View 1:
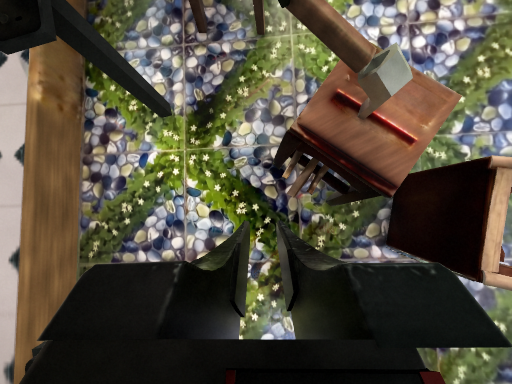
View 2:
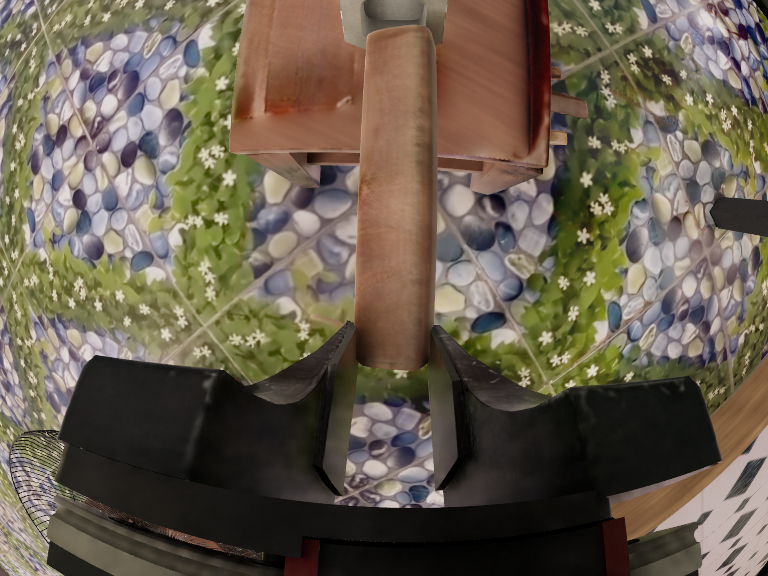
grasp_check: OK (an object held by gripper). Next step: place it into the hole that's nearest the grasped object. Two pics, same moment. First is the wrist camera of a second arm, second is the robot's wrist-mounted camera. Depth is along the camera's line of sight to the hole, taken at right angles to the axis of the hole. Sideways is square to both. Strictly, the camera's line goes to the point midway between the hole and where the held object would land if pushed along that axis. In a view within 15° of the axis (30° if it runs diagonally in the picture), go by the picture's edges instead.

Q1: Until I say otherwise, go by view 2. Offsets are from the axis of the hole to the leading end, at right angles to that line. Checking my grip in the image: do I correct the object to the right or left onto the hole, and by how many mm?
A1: Left, 4.3 mm
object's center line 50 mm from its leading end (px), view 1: [341, 38]
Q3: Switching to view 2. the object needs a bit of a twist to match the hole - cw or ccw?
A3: cw
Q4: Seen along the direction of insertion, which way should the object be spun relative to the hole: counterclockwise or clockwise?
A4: It should be spun clockwise.
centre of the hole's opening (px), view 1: [375, 62]
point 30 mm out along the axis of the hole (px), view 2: [392, 58]
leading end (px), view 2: [402, 39]
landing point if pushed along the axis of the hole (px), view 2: [402, 29]
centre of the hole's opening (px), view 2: [393, 20]
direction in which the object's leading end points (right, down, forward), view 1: [0.81, 0.57, 0.14]
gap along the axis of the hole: 8.4 mm
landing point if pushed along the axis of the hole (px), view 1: [370, 67]
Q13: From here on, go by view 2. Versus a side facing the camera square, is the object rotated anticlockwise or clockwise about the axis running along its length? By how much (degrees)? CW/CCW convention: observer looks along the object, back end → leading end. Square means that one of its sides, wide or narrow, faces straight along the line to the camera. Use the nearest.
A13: anticlockwise, 14°
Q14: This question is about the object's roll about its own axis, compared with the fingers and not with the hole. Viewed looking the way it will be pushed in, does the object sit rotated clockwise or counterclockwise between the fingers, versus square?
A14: counterclockwise
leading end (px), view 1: [367, 62]
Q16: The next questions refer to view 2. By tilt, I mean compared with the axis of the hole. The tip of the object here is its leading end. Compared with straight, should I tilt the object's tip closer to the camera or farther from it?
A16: Farther from the camera.
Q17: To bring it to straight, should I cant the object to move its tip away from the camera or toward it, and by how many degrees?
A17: Tip away from the camera, 13°
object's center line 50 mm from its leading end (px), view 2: [400, 129]
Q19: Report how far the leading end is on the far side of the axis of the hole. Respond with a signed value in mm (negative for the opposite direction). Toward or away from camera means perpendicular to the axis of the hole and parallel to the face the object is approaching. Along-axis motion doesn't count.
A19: 6.1
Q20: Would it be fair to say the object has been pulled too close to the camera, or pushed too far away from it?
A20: pushed
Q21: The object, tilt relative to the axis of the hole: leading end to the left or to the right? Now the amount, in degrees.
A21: right, 1°
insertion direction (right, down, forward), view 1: [0.77, 0.53, 0.36]
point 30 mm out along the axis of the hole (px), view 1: [364, 44]
